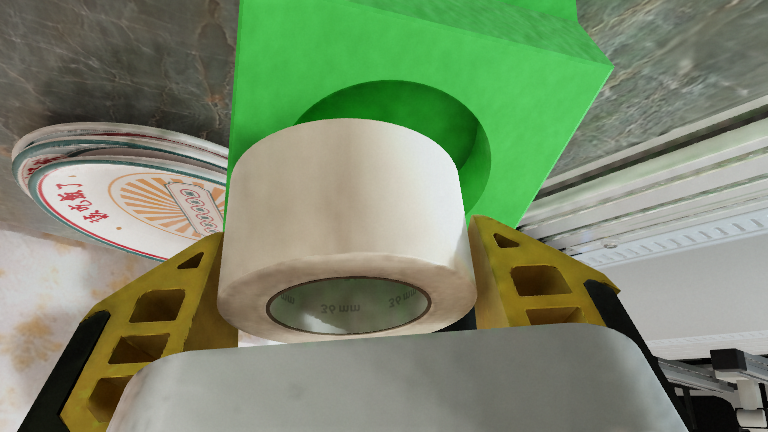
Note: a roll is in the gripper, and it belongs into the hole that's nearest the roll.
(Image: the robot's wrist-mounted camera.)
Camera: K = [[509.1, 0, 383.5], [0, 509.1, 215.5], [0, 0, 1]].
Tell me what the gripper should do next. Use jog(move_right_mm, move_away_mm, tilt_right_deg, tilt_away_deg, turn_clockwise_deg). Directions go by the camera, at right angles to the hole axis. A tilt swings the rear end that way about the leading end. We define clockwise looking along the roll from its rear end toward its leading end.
jog(12.4, 3.7, 0, -16, 0)
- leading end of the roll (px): [346, 192]
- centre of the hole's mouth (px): [386, 175]
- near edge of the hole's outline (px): [383, 79]
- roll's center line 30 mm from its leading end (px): [349, 286]
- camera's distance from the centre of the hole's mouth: 16.3 cm
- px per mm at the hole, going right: 3.1
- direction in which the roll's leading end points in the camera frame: [-0.06, -0.86, 0.51]
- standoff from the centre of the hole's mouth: 11.3 mm
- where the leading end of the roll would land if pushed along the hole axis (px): [346, 169]
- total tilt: 16.1°
